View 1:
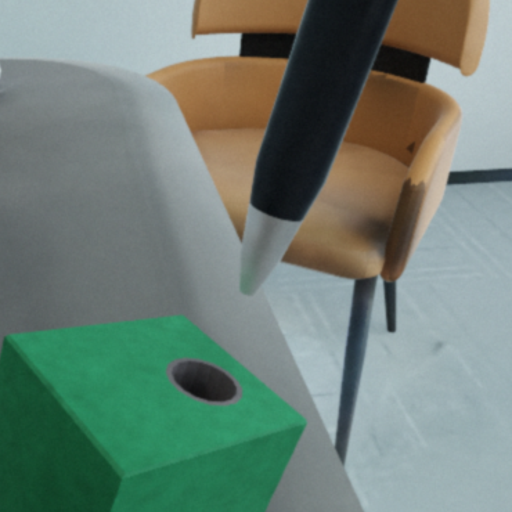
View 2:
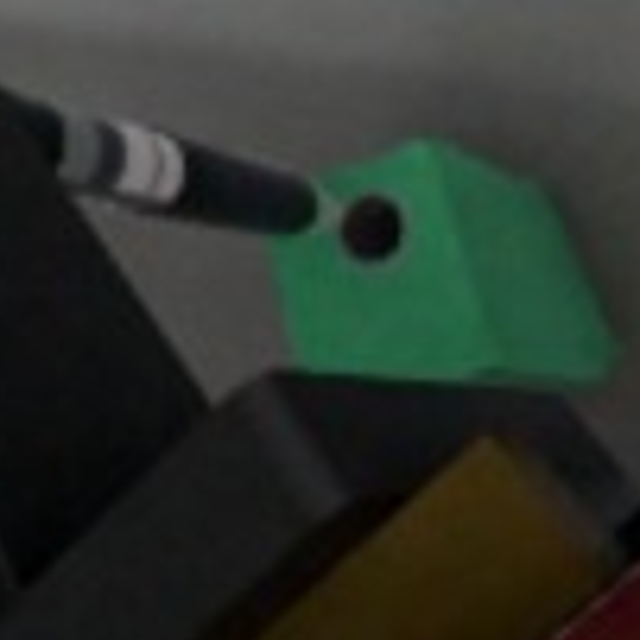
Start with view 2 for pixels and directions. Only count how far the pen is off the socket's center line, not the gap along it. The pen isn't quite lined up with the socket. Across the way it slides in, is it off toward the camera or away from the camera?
toward
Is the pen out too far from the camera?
No
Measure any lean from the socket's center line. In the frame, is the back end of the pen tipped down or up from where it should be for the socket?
down
